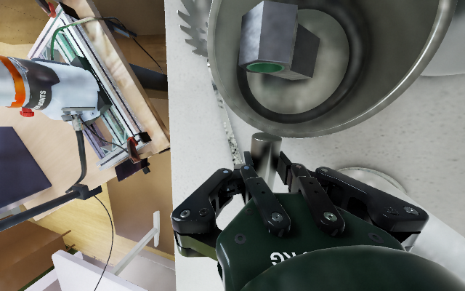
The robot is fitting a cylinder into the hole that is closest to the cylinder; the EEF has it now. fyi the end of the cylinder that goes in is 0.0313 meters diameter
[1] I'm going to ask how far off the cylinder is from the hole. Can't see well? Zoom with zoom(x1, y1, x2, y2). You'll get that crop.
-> zoom(210, 0, 420, 210)
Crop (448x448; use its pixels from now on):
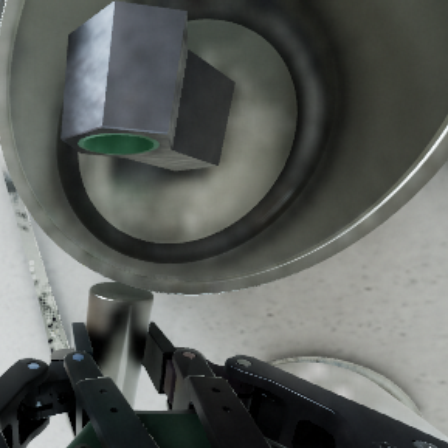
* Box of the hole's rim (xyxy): [82, 135, 153, 153]
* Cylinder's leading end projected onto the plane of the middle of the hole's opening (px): (142, 130)
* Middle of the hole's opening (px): (117, 145)
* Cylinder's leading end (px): (121, 290)
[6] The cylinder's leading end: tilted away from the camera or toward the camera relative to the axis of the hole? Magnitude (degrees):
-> Toward, 7°
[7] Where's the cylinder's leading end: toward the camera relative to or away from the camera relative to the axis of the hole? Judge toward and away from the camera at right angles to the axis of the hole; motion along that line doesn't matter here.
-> Toward
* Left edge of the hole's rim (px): (82, 144)
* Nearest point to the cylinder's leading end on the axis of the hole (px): (102, 280)
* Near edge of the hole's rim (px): (117, 134)
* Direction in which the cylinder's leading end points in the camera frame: [0.04, -0.93, -0.37]
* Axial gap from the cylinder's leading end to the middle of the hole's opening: 70 mm
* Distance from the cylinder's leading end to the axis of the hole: 26 mm
